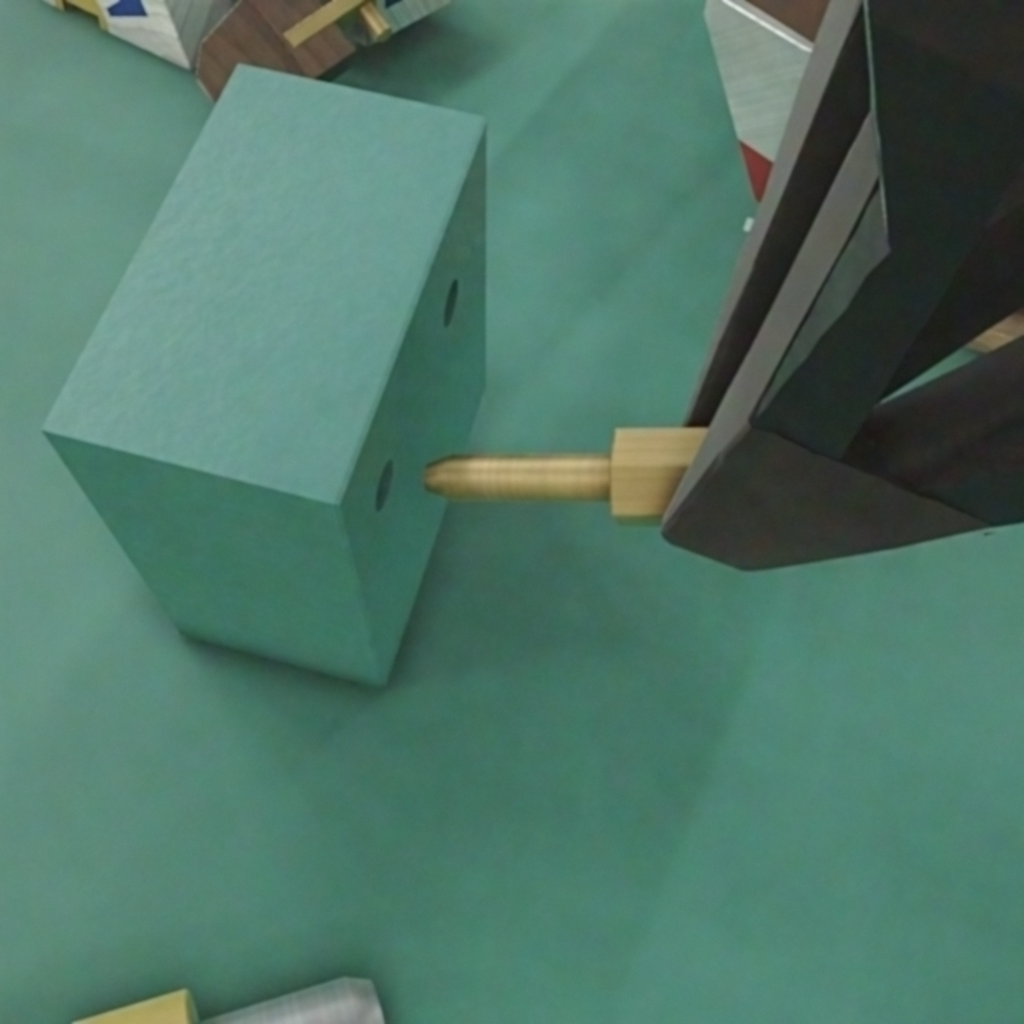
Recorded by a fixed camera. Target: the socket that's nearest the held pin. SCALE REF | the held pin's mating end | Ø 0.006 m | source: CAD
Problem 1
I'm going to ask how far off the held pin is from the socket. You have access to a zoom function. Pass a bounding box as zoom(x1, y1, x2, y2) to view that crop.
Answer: zoom(290, 300, 680, 690)
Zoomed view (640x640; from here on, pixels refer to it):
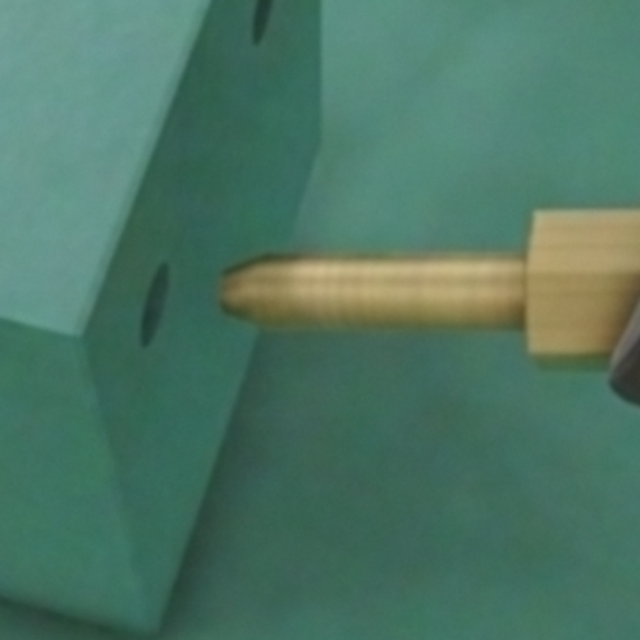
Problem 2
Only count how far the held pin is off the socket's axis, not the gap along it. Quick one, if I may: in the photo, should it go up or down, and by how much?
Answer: Down, 2 mm
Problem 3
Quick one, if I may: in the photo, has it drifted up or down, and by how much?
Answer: Up, 2 mm
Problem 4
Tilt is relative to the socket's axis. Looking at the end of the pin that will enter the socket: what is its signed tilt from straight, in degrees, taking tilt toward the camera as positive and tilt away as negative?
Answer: -8.9°
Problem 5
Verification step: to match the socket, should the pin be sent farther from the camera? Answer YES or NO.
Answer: NO
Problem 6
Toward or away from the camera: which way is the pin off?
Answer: Away from the camera
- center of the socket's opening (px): (154, 304)
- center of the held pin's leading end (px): (225, 291)
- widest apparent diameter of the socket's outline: 90 px
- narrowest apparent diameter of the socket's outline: 19 px
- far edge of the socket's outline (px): (164, 306)
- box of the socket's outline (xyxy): [140, 261, 169, 348]
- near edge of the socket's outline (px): (145, 302)
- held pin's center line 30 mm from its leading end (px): (608, 292)
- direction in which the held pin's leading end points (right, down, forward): [-0.97, -0.01, 0.24]
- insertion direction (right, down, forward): [-0.97, -0.24, 0.10]
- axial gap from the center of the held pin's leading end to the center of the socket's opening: 5 mm
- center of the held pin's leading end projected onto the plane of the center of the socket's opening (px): (166, 276)
